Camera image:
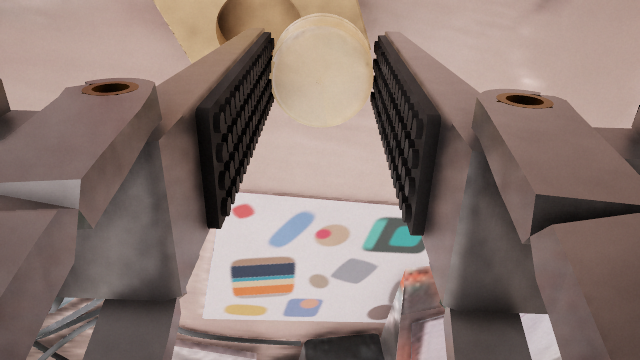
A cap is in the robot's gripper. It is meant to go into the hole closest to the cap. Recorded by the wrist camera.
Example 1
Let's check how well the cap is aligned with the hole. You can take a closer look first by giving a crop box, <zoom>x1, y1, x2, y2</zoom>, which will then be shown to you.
<zoom>70, 0, 430, 360</zoom>
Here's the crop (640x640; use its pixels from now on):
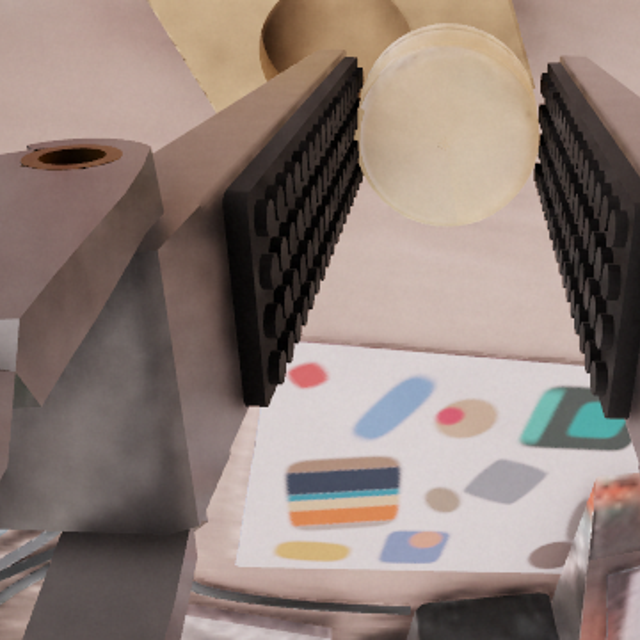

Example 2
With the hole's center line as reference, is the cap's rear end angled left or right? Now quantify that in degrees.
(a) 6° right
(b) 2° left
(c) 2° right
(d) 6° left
d

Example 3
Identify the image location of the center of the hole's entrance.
(338, 56)

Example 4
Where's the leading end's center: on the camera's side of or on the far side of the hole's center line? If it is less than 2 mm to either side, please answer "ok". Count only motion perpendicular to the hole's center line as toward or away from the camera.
ok

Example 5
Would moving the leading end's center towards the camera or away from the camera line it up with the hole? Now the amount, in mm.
1.3 mm away

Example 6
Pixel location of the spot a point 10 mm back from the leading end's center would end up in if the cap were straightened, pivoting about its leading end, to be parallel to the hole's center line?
(455, 145)

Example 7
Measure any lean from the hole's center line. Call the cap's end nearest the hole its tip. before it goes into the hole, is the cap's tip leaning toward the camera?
no

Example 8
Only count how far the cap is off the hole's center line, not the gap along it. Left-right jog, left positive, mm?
18.6 mm

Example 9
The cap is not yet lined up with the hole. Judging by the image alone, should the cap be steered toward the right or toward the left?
Toward the left

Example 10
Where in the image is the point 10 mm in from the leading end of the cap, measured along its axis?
(447, 130)

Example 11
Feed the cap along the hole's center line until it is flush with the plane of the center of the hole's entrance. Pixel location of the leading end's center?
(429, 37)

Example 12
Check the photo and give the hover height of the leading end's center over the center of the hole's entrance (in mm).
29.7

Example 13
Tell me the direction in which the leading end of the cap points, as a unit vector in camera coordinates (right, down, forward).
[0.02, -0.50, 0.87]

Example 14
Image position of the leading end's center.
(448, 113)

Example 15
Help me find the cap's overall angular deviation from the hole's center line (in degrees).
17
